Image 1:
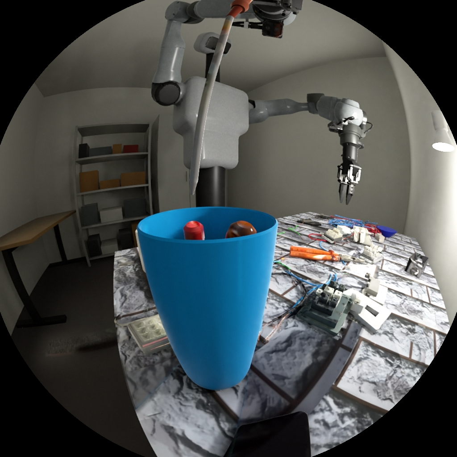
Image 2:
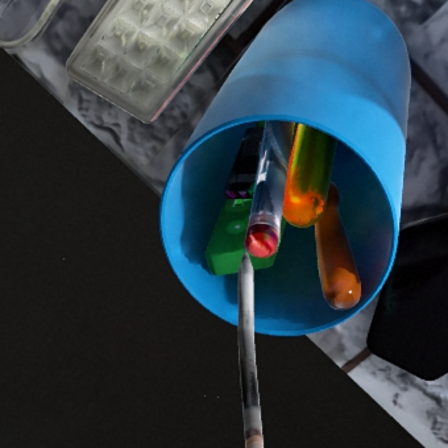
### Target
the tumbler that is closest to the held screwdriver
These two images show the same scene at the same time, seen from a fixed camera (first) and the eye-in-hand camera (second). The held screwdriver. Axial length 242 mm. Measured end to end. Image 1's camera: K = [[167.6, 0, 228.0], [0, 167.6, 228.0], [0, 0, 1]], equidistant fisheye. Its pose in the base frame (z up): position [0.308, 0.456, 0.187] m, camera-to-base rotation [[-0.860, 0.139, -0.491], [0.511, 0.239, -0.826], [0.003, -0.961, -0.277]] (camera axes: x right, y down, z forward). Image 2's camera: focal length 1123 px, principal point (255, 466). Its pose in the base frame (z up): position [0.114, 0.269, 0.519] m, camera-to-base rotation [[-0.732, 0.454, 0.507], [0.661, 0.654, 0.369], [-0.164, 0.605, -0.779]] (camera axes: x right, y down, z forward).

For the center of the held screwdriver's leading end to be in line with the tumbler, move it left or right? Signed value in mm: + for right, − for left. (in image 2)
7.5
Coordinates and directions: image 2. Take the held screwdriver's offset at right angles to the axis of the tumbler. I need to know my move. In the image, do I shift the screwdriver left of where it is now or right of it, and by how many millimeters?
Right of it, 7.5 mm
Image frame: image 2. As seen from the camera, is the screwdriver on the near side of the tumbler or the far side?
far
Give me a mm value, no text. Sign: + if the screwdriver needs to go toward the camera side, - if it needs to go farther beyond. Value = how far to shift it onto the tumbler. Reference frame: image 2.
4.4
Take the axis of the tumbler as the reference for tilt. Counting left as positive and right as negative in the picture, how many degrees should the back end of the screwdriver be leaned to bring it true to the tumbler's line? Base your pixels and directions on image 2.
14°
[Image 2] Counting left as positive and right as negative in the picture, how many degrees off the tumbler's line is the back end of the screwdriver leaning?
-14°
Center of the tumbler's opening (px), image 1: (206, 217)
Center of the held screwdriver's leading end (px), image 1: (191, 194)
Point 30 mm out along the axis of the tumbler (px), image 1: (206, 167)
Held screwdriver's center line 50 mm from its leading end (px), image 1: (210, 112)
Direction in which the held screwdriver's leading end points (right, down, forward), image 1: [-0.23, 0.90, 0.36]
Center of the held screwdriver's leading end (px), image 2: (245, 254)
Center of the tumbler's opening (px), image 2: (276, 232)
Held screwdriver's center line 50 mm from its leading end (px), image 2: (256, 338)
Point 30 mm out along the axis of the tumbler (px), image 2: (262, 273)
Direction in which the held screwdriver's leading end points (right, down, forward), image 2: [-0.08, -0.65, 0.75]
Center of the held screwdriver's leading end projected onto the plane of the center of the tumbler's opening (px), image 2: (252, 236)
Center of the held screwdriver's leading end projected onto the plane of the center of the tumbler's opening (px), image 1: (192, 217)
